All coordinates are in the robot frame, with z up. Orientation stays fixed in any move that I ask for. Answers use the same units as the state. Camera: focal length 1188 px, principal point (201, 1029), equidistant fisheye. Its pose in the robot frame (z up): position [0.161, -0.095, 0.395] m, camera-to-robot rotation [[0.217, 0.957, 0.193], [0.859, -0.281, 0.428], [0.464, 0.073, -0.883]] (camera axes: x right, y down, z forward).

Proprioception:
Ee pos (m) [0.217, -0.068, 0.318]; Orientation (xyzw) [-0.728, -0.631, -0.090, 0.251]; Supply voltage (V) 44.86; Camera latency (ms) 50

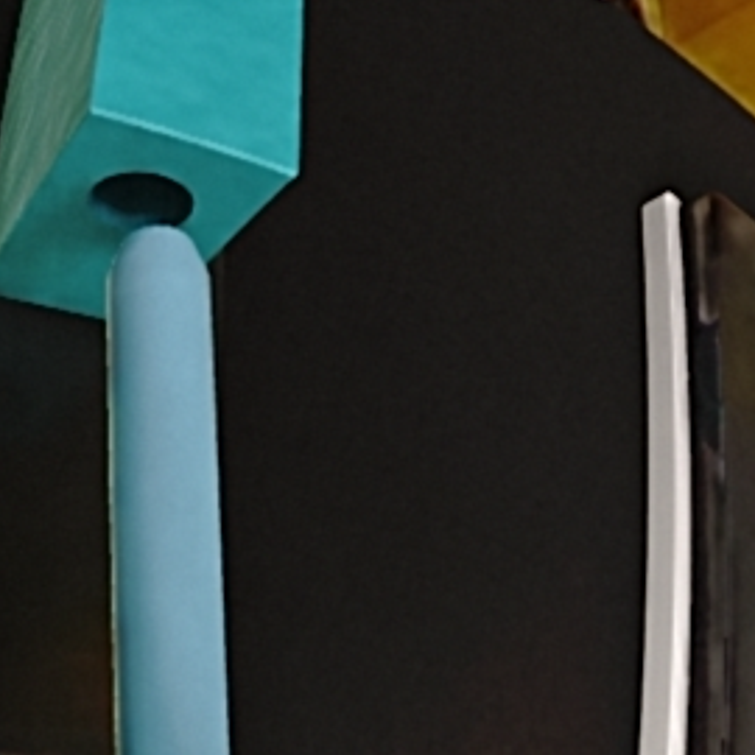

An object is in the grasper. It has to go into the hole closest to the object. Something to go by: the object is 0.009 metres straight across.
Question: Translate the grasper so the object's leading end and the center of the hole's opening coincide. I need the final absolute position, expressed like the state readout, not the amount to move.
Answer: [0.208, -0.065, 0.312]
